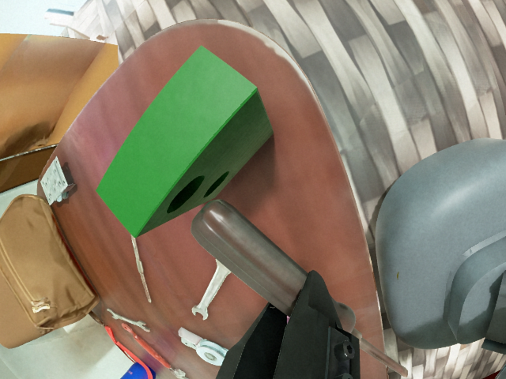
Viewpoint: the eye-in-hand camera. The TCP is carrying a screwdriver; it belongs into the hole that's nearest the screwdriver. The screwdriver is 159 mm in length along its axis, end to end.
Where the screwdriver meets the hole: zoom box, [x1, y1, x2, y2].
[150, 120, 360, 330]
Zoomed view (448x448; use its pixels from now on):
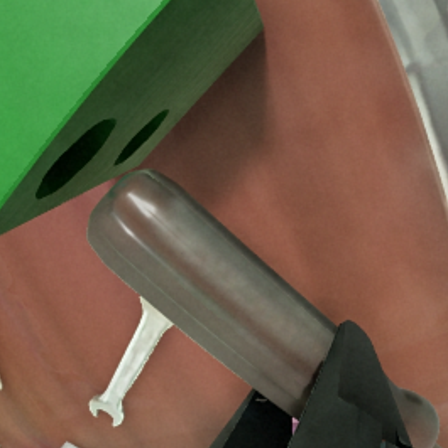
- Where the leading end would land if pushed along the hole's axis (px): [74, 159]
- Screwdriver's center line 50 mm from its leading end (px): [303, 363]
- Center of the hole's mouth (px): [76, 158]
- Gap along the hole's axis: 9.4 mm
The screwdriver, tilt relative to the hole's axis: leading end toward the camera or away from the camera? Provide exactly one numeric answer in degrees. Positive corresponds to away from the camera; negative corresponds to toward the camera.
1
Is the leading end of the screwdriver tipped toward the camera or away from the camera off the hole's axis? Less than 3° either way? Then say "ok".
ok
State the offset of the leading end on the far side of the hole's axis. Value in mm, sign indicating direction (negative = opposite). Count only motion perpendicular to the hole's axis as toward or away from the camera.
-0.5
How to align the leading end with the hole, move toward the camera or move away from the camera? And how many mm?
Away, 0.5 mm
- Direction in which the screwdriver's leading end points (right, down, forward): [-0.74, -0.67, 0.03]
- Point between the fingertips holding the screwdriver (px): [318, 351]
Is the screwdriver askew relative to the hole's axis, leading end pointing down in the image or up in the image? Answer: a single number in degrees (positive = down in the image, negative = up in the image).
1
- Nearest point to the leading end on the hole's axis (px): [111, 193]
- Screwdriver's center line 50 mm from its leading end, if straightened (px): [299, 365]
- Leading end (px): [109, 194]
